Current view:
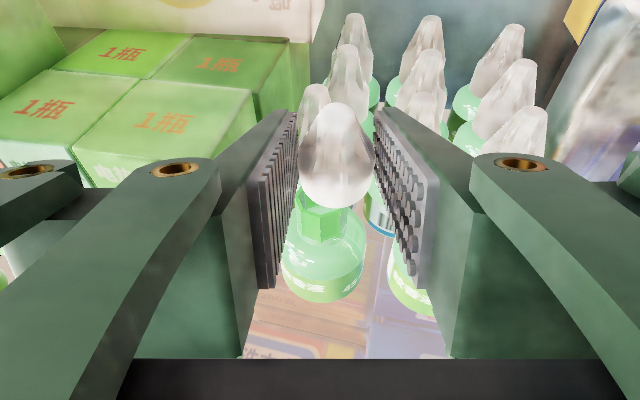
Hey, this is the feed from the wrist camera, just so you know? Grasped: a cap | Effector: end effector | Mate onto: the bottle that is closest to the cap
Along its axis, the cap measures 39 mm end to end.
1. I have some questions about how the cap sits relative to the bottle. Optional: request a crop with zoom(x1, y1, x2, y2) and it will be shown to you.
zoom(230, 10, 450, 230)
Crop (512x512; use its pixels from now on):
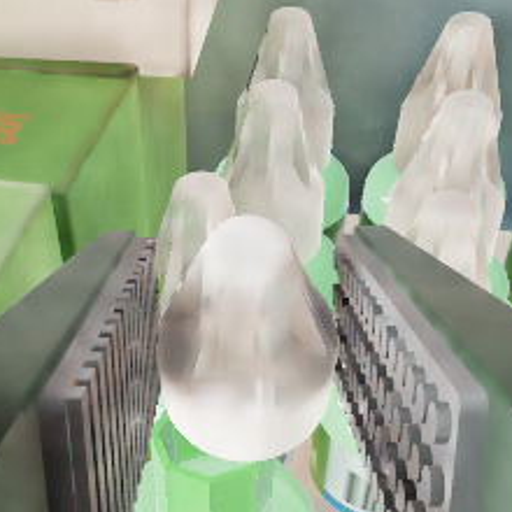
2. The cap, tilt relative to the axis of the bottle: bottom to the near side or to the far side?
Far side
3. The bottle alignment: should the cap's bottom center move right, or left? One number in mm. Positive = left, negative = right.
+5
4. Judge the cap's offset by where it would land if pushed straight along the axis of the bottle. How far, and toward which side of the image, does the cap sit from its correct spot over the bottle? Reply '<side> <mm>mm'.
right 5mm
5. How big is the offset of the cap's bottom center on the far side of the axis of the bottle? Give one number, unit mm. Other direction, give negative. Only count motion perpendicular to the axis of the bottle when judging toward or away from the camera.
+1
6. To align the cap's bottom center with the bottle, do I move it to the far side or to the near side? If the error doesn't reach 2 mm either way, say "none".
none
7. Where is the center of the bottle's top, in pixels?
(212, 434)
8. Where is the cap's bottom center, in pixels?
(246, 381)
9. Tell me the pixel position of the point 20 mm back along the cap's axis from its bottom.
(246, 324)
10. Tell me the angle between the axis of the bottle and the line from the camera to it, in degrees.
43
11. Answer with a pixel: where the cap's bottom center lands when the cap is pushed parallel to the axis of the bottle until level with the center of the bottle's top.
(244, 432)
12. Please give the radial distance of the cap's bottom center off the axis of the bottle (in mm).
5
